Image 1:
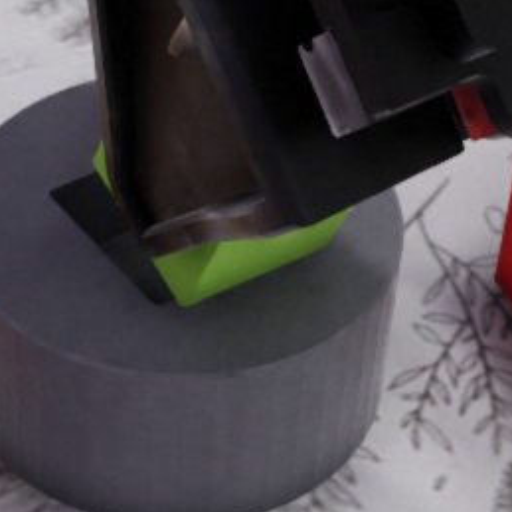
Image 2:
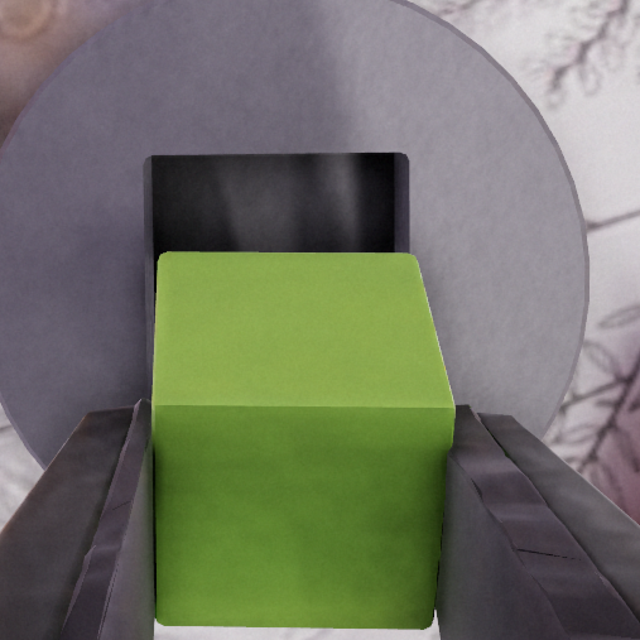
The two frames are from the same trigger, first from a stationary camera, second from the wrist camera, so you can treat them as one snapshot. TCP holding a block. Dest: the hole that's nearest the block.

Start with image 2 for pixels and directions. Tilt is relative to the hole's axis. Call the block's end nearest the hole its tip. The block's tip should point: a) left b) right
b

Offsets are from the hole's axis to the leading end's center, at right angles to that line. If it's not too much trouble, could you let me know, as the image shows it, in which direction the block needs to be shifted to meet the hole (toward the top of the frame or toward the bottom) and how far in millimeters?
Toward the top of the frame, 6 mm

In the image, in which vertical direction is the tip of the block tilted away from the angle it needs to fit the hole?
Up
